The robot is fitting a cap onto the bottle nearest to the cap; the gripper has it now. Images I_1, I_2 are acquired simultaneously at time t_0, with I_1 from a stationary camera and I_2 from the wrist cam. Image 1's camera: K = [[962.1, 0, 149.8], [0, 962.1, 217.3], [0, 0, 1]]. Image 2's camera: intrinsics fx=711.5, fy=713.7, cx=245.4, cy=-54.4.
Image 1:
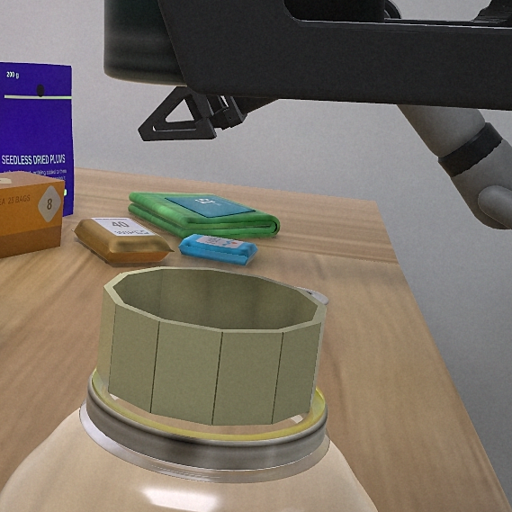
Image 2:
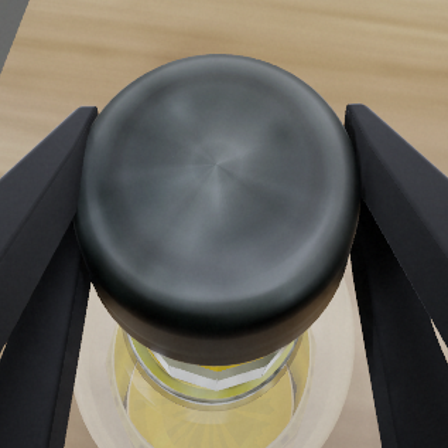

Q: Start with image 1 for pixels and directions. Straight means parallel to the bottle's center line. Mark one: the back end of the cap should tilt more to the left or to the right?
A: right

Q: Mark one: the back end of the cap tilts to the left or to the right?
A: left

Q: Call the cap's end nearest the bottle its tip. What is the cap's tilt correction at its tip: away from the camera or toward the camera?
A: The tip needs 2° toward the camera.

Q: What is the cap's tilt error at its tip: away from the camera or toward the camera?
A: The tip is off by 2° away from the camera.

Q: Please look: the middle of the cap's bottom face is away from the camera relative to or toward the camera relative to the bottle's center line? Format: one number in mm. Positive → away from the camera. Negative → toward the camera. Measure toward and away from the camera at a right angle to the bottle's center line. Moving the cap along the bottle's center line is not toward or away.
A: -0.9
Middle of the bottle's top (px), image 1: (215, 296)
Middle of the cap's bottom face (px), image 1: (241, 74)
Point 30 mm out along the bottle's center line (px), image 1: (235, 110)
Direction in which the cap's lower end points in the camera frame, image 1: [0.00, 0.97, 0.23]
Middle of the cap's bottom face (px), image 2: (218, 217)
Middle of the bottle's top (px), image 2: (219, 274)
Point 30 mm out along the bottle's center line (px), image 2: (222, 228)
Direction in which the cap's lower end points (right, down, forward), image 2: [-0.02, 0.69, 0.73]
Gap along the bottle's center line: 35.6 mm
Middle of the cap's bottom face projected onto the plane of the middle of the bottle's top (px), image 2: (215, 275)
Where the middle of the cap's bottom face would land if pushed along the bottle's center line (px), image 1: (216, 298)

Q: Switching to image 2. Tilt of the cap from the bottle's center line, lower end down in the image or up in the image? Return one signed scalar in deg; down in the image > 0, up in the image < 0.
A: 5
